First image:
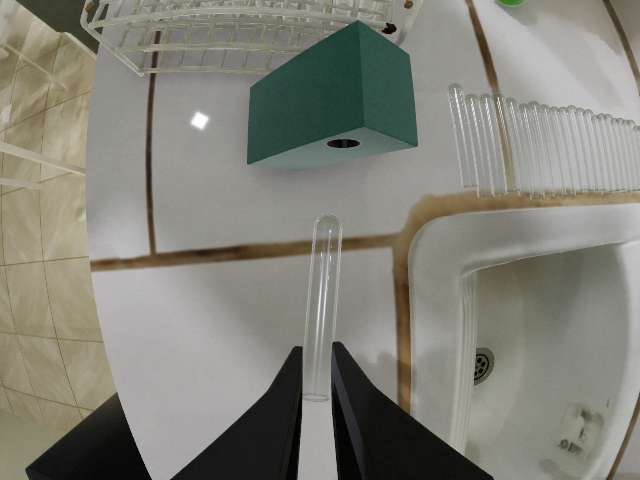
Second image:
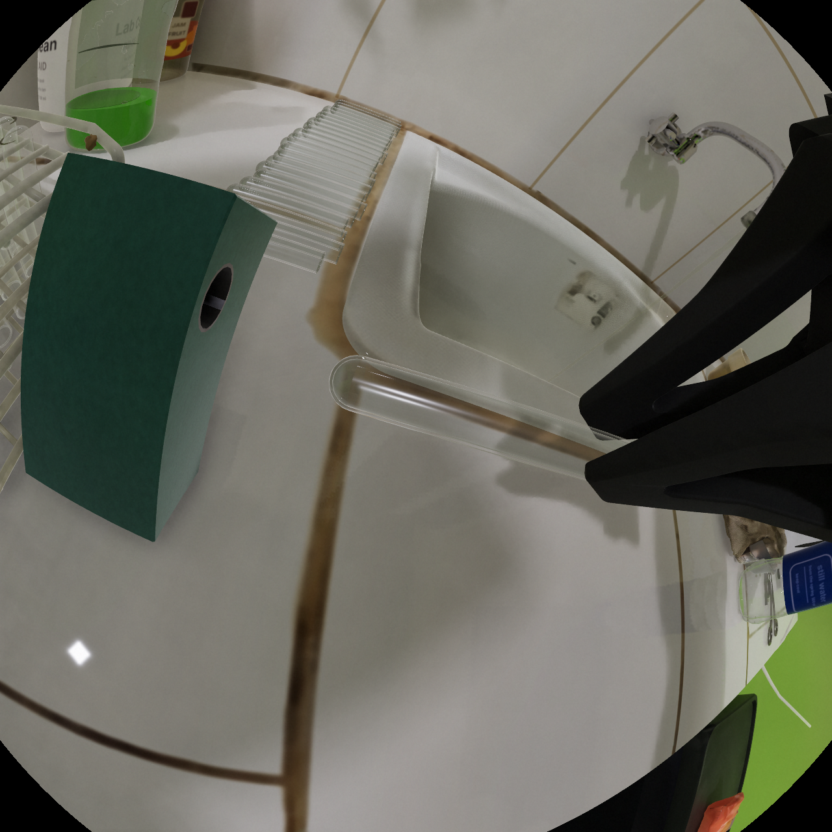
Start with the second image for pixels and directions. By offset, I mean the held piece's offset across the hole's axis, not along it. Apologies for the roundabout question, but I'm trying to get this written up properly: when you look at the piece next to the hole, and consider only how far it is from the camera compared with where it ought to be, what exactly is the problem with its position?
It's too close to the camera
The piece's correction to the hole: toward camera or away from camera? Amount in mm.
Away from camera, 2 mm.
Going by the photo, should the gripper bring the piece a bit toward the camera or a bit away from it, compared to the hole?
A bit away from the camera, 2 mm.
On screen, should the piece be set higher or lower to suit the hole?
higher
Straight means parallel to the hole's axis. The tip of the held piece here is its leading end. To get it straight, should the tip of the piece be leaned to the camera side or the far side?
Lean it 18° to the camera side.
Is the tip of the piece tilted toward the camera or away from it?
away
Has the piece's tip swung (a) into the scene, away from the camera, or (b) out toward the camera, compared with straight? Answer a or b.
a
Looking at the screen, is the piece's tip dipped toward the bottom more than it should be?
Yes
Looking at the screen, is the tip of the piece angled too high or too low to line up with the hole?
Too low
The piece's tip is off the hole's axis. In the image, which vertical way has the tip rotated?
Down
